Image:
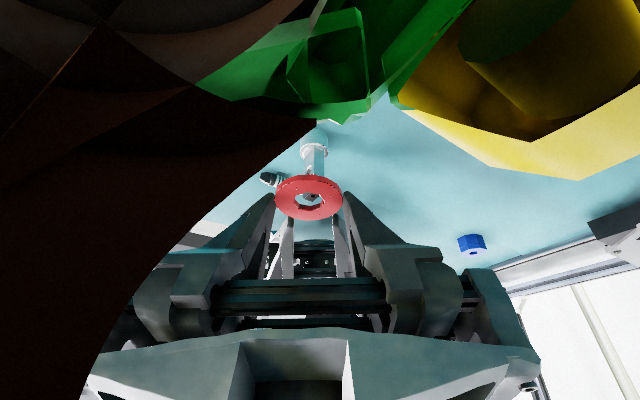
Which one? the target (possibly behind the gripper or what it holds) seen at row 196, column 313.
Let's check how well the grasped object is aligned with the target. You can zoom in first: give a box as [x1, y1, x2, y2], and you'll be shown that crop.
[240, 130, 360, 250]
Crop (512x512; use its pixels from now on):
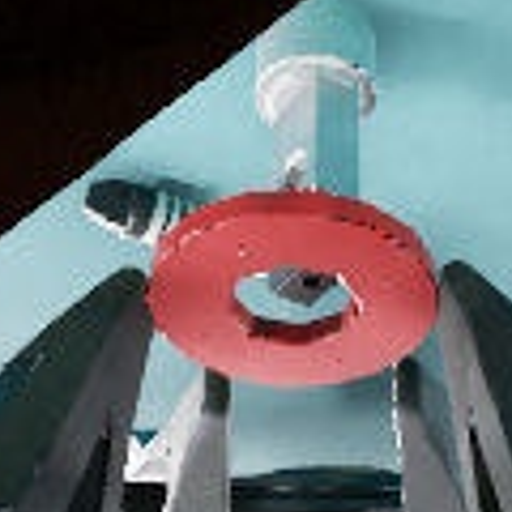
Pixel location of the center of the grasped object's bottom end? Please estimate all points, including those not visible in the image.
(293, 282)
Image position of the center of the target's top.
(312, 282)
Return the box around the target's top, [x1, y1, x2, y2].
[269, 254, 356, 309]
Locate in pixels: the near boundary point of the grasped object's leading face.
(295, 185)
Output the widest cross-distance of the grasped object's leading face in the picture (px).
286 px
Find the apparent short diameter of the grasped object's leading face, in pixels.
174 px
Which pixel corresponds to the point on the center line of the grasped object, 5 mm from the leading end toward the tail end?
(293, 309)
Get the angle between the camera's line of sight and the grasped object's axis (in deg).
53°
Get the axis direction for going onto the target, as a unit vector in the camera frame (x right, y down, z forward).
[0.00, -0.83, 0.56]
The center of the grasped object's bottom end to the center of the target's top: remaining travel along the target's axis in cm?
0.49 cm
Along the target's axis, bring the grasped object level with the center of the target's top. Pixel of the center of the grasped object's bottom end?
(294, 256)
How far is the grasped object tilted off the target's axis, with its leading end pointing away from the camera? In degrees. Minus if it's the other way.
3
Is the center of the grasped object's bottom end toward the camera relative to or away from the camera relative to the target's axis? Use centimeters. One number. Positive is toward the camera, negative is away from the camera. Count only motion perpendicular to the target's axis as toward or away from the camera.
0.71
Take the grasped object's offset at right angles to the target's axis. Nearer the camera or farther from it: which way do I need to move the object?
Farther from it.
